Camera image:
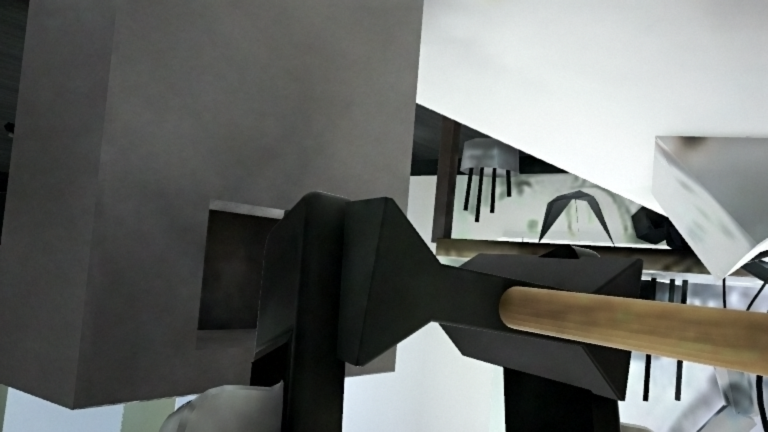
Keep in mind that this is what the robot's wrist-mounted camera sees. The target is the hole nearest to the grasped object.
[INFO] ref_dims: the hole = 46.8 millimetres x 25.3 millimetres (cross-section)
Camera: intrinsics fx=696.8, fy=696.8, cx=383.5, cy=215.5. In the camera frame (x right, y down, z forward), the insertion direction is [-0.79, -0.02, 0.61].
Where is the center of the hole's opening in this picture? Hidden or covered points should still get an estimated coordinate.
(300, 278)

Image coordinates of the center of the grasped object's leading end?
(379, 287)

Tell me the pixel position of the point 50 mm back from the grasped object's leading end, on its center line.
(546, 311)

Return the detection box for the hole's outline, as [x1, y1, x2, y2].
[195, 198, 380, 350]

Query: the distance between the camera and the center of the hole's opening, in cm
13.6 cm

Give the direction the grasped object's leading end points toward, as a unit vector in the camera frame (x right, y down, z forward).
[-0.42, 0.03, 0.91]

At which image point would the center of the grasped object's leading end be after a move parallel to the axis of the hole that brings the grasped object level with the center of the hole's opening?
(323, 281)

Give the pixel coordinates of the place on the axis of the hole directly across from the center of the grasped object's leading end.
(357, 284)

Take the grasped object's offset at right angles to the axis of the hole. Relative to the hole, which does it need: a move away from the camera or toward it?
toward

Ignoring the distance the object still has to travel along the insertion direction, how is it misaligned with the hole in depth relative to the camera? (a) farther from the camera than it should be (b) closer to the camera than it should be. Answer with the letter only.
a

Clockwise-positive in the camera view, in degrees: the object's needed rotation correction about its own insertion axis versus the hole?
-6.0°

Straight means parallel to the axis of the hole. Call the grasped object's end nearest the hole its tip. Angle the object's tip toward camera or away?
toward

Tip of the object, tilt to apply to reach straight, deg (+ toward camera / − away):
27.7°
